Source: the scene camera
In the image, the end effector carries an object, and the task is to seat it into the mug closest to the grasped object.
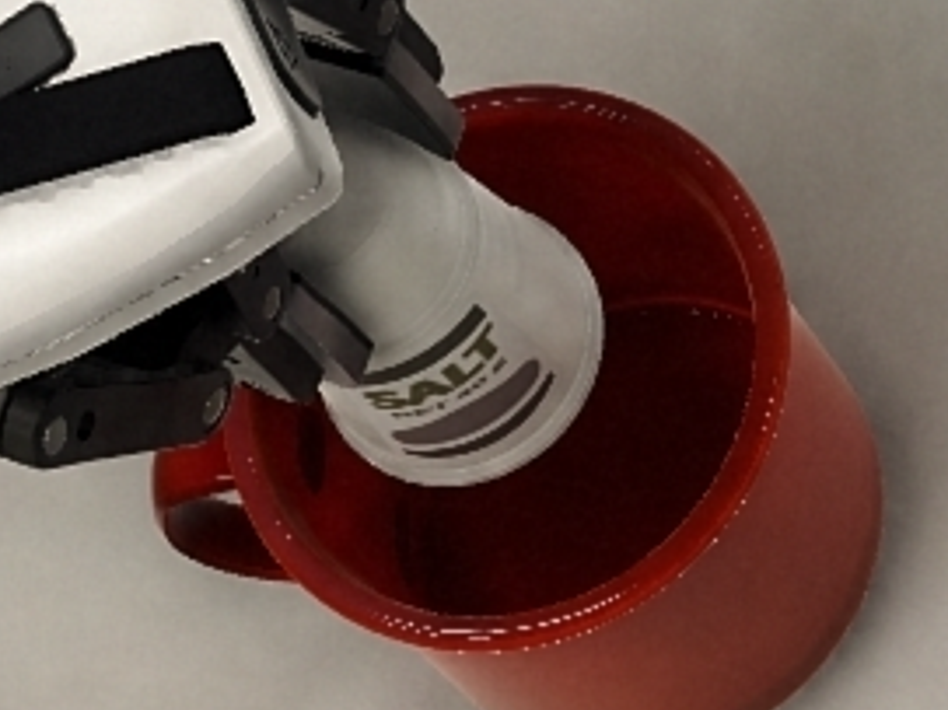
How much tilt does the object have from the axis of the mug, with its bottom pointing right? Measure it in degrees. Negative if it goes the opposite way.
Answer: 1
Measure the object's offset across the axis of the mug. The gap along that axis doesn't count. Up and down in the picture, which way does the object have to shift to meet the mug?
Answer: Down
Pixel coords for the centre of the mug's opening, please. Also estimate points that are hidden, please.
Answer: (500, 359)
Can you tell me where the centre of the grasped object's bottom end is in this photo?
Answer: (462, 346)
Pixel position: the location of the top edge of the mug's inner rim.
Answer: (498, 109)
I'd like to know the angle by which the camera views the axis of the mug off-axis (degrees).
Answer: 27 degrees
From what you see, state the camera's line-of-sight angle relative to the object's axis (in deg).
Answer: 27 degrees
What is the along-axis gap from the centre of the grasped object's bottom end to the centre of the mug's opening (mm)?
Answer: 2.4 mm
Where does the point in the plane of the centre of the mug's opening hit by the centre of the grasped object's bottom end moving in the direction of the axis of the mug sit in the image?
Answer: (467, 351)
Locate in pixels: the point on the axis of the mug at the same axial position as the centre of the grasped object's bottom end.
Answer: (496, 354)
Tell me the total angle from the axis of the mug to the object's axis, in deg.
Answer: 1 degree
